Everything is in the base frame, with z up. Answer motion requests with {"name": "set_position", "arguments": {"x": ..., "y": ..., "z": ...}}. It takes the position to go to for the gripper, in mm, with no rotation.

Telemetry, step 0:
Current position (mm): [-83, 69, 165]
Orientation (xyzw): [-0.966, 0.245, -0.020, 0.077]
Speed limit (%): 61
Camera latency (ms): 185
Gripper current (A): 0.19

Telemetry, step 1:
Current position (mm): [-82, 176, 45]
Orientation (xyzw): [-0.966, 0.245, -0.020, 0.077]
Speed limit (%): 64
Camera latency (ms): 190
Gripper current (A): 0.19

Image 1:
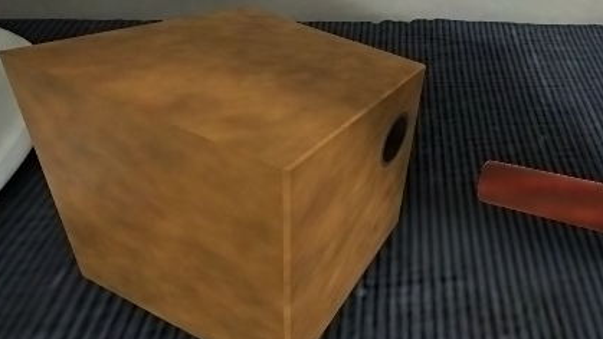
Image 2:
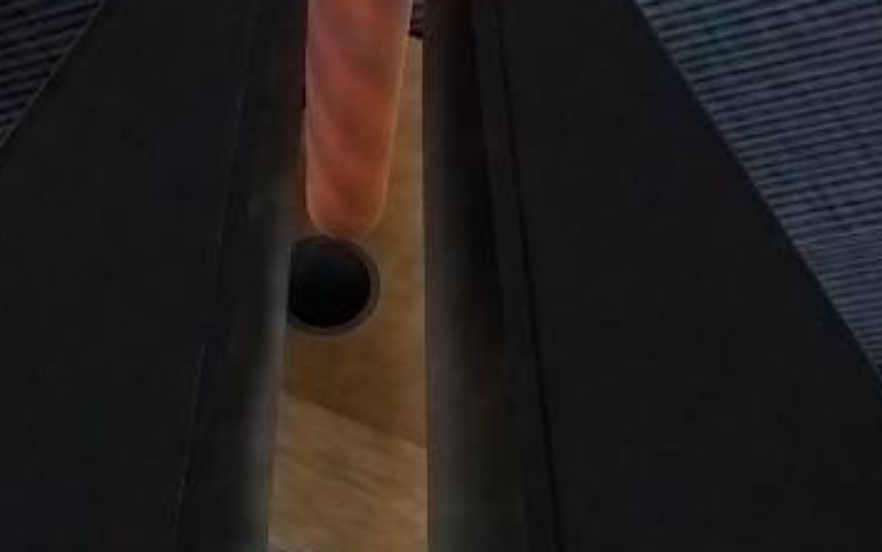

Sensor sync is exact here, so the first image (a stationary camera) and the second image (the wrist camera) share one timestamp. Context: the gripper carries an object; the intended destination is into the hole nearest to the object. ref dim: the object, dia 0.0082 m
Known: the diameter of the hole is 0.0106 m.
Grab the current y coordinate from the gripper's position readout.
176 mm

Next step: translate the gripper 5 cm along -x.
{"name": "set_position", "arguments": {"x": -132, "y": 176, "z": 45}}
